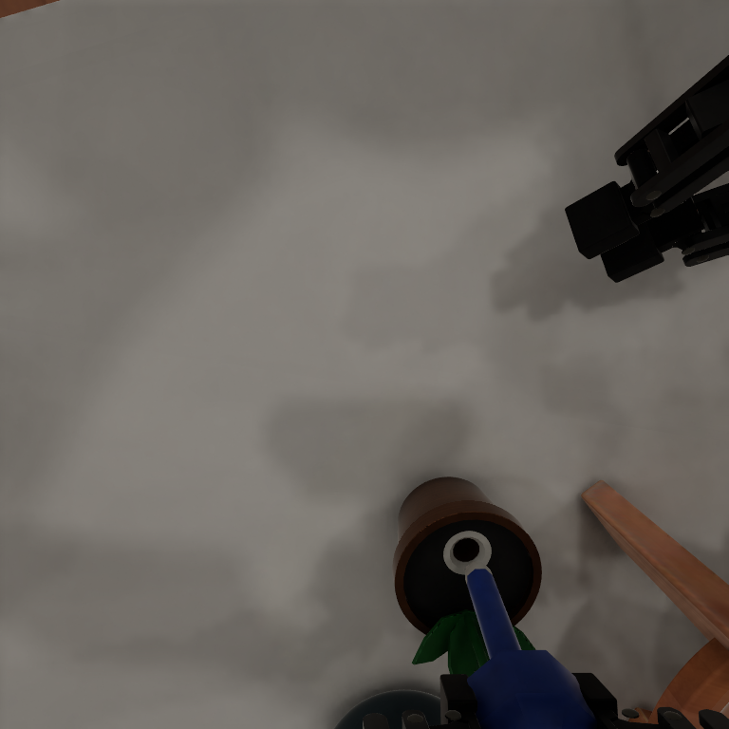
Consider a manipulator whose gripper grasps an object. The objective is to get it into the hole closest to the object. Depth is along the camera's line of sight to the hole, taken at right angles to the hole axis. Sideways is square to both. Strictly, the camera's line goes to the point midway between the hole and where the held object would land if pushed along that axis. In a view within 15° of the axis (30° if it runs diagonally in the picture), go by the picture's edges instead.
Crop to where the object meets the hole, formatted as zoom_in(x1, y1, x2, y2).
zoom_in(380, 470, 540, 630)
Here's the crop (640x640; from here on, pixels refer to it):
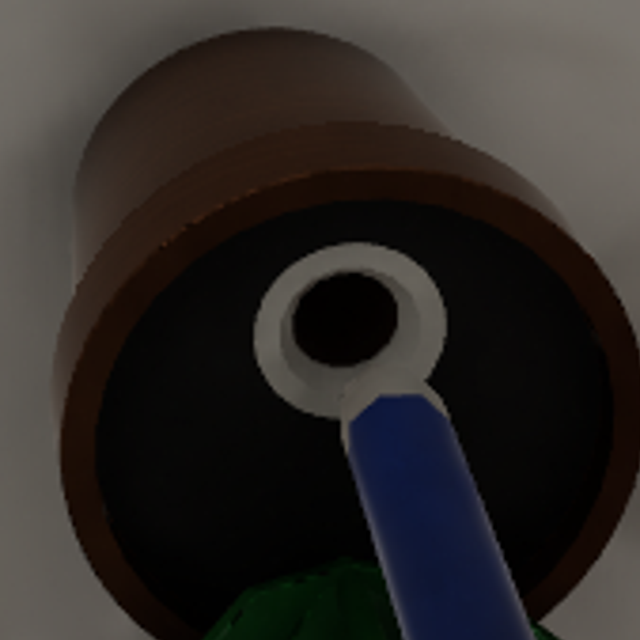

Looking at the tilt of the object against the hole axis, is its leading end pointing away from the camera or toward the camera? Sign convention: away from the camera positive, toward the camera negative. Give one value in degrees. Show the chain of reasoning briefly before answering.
If it were straight, the object would be seen about 35° from end-on
It's seen about 34° from end-on
Its rear end leans 35 - 34 = 1° toward the camera, so its leading end points away from the camera
Answer: +1

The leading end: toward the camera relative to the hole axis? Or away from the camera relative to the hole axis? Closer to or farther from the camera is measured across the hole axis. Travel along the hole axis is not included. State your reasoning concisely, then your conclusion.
Leading end at (385, 400), hole at (350, 332)
Gap along the axis ≈ 24.2 mm
Pushed straight in, it lands at (331, 277)
Its miss has a component of 57.3 px toward the camera
Scale that way ≈ 7.9 px/mm
Offset = 57.3 / 7.9 = 7.3 mm
Answer: Toward
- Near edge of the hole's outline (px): (326, 277)
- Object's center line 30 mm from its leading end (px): (451, 590)
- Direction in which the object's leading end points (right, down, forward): [-0.01, -0.22, 0.97]
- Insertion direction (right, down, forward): [-0.06, -0.22, 0.97]
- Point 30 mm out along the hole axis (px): (419, 493)
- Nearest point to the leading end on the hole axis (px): (405, 459)
